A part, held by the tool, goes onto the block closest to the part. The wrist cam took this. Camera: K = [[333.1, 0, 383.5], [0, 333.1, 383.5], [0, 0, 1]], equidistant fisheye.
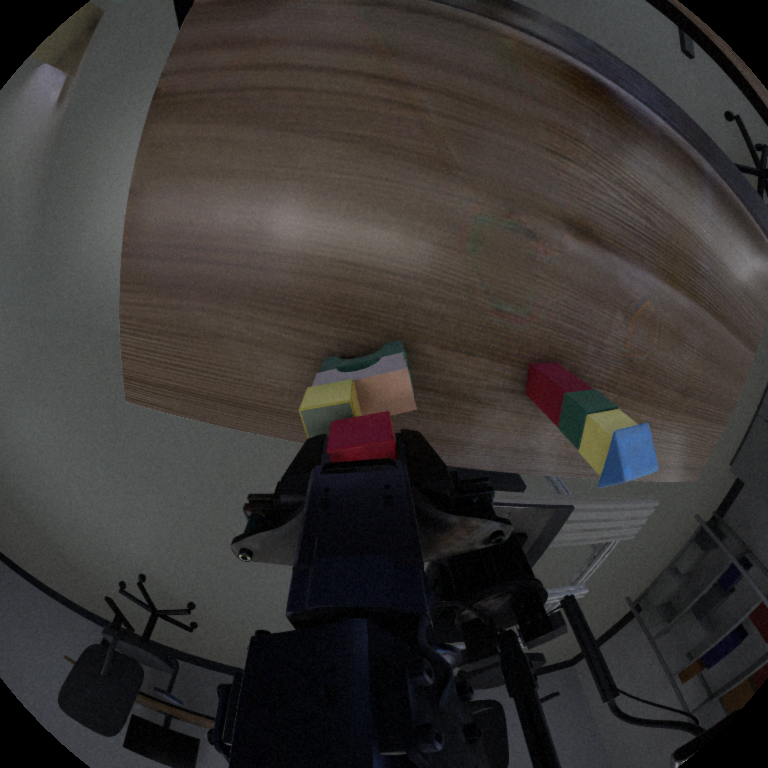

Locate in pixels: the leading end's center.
(365, 438)

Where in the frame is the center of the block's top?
(331, 429)

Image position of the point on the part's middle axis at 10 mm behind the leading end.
(365, 448)

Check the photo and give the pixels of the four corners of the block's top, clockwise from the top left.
(297, 409), (351, 399), (363, 447), (312, 455)

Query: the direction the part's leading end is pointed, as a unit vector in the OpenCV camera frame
[-0.05, -0.36, 0.93]

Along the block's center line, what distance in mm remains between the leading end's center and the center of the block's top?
5.2 mm

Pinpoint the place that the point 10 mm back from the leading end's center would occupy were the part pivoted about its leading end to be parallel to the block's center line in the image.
(365, 449)

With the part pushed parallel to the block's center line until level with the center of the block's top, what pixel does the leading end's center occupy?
(365, 433)

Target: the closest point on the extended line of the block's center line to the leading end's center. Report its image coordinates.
(330, 434)

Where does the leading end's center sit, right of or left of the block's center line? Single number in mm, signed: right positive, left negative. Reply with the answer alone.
18.8

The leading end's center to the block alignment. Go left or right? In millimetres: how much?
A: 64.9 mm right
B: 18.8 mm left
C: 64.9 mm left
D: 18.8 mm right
B

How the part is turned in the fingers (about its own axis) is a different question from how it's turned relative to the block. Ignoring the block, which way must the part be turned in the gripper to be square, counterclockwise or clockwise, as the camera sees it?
It must be turned clockwise in the gripper.

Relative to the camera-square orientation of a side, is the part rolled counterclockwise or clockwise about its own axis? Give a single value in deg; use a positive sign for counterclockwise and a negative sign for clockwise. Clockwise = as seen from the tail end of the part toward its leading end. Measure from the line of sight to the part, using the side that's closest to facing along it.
11.3

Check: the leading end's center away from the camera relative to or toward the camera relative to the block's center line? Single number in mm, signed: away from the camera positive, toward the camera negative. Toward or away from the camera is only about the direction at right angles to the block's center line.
1.0

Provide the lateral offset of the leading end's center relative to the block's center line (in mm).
18.8
